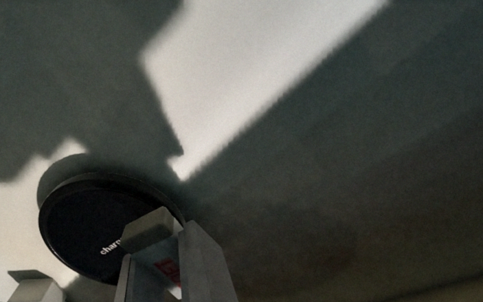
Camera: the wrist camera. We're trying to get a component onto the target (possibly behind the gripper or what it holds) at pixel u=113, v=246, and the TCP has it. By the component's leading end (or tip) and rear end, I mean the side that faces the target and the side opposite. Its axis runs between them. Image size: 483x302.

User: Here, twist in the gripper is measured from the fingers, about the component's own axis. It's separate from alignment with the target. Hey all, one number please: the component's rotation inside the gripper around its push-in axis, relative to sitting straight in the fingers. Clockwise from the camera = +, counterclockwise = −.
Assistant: 3°
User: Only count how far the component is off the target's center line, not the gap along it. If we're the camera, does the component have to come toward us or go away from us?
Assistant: away from us
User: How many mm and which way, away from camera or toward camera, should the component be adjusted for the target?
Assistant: 31 mm away from the camera.
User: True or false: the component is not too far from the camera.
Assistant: True
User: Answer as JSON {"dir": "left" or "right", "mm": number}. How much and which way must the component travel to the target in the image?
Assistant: {"dir": "left", "mm": 28}
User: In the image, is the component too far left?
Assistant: No
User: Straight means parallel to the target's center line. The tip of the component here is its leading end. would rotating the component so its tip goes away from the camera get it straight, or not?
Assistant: no
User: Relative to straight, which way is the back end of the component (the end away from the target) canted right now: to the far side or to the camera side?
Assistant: Camera side
